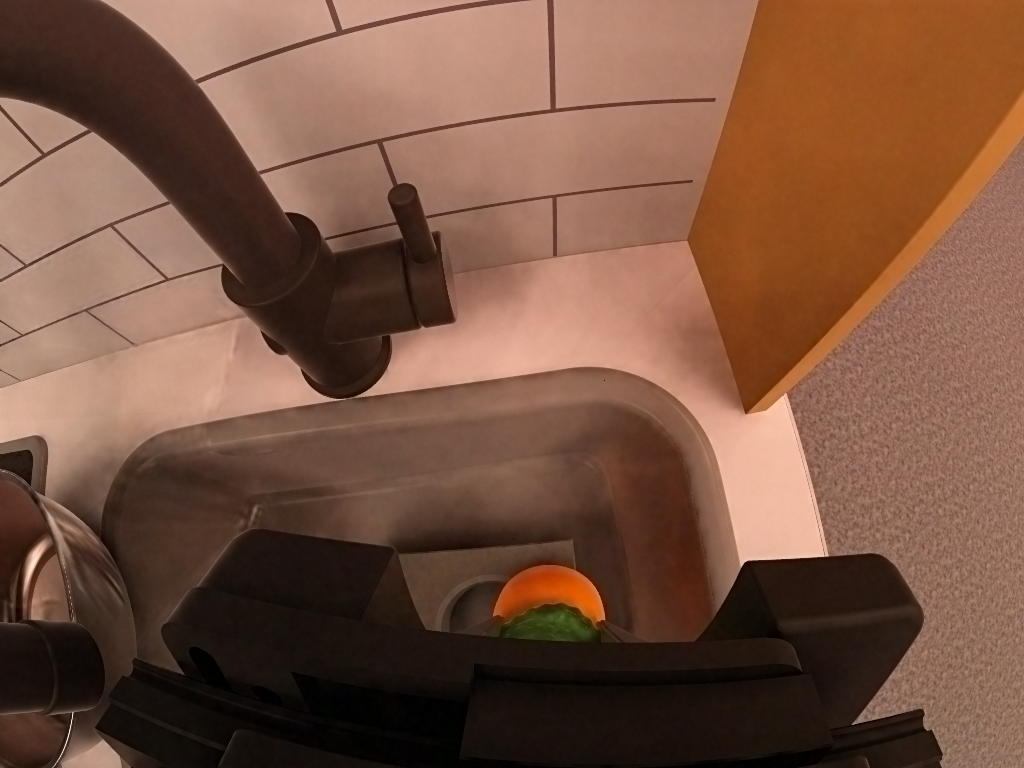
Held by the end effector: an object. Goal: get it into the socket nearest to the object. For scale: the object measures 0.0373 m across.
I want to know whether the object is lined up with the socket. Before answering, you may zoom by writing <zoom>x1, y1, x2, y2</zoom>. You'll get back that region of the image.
<zoom>400, 438, 730, 768</zoom>
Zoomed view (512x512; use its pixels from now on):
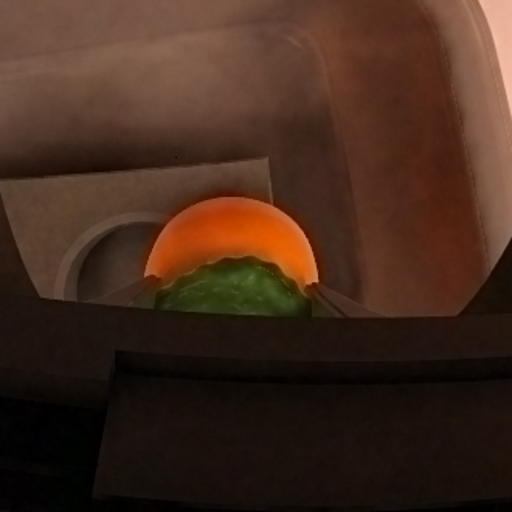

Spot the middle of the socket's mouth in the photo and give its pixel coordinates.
[143, 300]

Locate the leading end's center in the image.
[232, 272]

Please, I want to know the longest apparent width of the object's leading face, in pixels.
163

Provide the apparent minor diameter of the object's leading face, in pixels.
149

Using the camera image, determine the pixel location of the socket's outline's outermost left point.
[63, 297]

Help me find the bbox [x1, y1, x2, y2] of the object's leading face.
[151, 196, 314, 345]

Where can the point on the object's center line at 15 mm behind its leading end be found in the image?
[230, 294]

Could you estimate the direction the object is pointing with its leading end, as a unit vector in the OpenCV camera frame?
[0.09, 0.12, 0.99]

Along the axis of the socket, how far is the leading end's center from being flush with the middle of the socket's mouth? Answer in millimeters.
Unclear from nearly end-on: about 0 to 20 mm. A side view would settle it.

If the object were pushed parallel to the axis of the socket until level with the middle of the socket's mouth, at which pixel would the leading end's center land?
[232, 270]

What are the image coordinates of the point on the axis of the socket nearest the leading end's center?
[139, 302]

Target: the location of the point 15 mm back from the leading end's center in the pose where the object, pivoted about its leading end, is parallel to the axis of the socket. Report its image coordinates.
[231, 276]

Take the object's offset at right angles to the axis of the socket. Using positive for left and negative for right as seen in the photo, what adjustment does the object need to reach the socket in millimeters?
+20.8 mm

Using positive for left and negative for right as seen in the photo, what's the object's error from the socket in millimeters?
-20.8 mm

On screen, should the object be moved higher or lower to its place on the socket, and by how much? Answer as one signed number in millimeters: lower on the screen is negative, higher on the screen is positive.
-7.2 mm

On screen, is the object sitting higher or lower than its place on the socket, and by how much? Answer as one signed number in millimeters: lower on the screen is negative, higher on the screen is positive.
+7.2 mm

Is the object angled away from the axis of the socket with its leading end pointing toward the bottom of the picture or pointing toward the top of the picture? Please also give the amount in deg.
14° up
